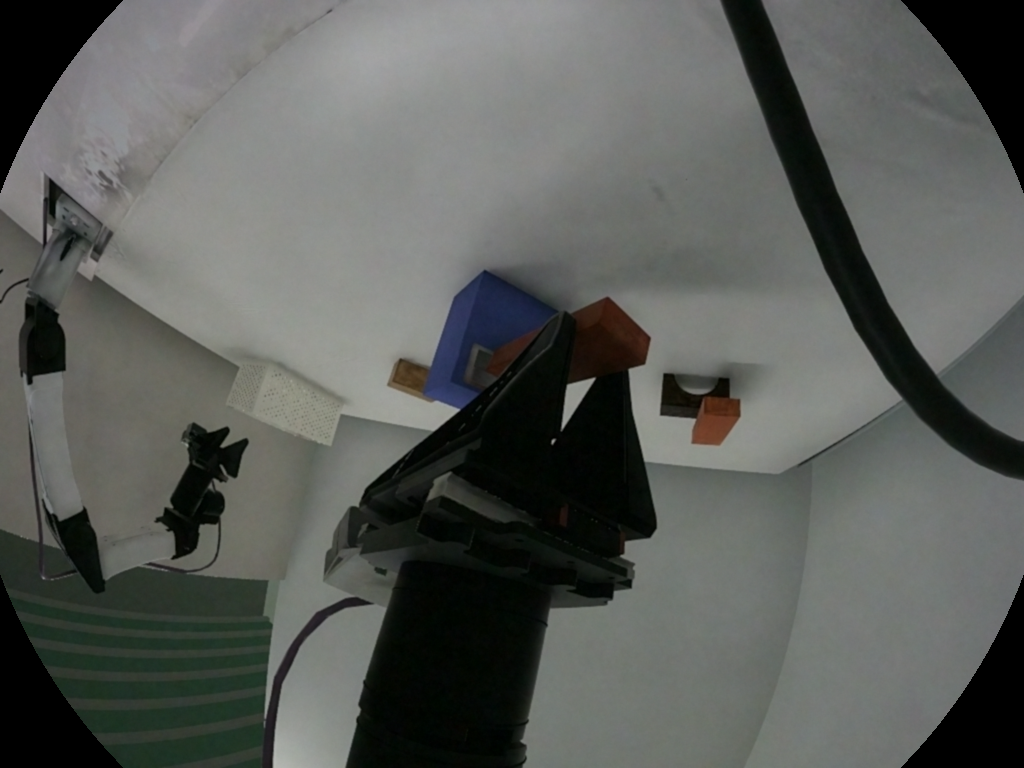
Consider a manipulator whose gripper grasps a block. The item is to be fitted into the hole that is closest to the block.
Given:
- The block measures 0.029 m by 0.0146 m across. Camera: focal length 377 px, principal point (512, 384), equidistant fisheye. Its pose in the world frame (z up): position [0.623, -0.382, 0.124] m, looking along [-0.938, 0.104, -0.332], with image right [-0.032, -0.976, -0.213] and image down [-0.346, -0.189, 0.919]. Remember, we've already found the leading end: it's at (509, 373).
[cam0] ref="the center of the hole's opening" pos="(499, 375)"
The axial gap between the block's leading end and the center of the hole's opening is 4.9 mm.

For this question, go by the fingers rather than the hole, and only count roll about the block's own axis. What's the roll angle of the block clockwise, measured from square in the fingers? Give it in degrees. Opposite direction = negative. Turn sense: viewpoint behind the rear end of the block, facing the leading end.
-2
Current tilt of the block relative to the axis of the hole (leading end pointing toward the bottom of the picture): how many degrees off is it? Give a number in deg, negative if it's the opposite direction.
-1
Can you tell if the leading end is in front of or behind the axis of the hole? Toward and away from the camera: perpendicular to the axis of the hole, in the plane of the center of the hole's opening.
behind
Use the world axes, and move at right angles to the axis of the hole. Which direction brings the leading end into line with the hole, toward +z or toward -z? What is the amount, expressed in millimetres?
+z, 2 mm
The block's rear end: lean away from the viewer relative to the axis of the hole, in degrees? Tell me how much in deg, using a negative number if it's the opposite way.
0
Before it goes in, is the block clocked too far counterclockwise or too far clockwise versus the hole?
clockwise
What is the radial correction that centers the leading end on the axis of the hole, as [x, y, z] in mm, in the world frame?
[2.0, 2.8, 1.8]
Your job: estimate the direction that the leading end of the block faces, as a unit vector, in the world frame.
[-0.82, 0.58, -0.01]
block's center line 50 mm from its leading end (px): (566, 352)
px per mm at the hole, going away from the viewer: 1.5
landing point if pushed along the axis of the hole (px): (505, 374)
